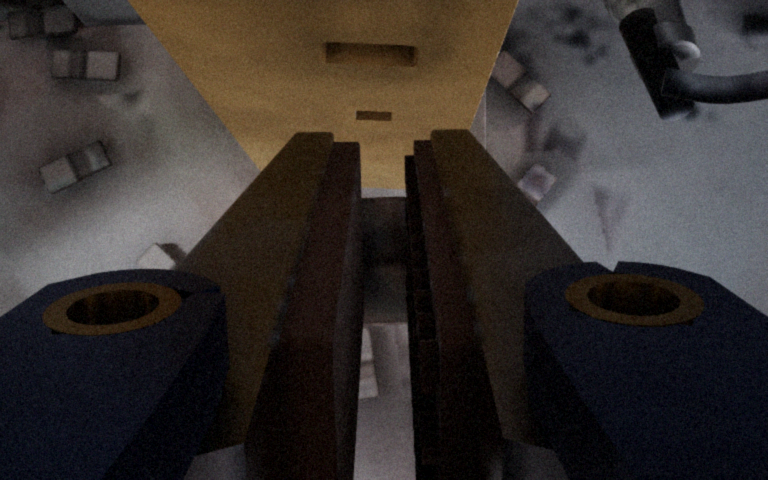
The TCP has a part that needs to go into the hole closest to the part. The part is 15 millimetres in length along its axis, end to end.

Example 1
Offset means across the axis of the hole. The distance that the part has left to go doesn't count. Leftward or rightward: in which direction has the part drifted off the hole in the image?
Rightward
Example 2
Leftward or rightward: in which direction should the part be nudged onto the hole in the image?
Leftward
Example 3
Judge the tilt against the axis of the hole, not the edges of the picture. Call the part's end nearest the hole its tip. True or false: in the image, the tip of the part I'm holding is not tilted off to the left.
False
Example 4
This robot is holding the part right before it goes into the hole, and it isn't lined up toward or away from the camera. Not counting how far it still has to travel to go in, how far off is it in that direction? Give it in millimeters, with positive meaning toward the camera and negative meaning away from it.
-2.9 mm
